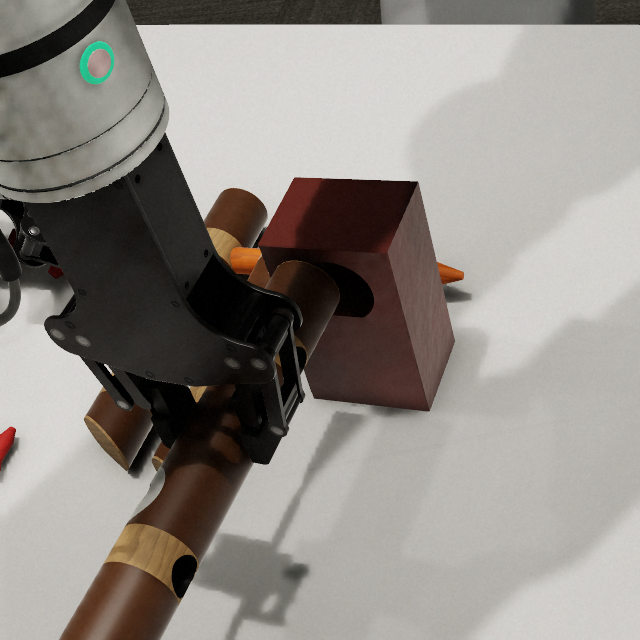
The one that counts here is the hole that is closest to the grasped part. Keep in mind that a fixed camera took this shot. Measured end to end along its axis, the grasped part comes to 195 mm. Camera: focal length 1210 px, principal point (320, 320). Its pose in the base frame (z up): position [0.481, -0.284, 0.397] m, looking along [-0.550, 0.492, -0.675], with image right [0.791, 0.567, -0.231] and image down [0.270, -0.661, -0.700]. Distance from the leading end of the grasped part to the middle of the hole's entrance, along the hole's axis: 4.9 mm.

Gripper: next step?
Tilt the grasped part's tail end 2.5° right, pivoting on its leading end. Shift the grasped part 12.0 mm right. Then slide it straight in.

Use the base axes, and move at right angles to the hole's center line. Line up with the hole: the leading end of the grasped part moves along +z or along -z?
-z

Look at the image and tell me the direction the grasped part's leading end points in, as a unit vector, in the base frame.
[-0.22, 0.98, 0.00]

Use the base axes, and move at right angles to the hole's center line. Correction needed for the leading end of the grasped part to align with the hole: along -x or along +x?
+x

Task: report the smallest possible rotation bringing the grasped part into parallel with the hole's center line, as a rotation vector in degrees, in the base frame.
[0, 0, 3]

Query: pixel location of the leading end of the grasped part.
(306, 286)

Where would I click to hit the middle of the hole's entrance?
(335, 292)

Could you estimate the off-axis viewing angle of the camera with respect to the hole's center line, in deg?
50.0

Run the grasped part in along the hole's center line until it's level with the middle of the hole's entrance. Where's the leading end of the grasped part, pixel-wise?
(310, 278)

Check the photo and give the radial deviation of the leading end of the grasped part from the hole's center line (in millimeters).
12.0
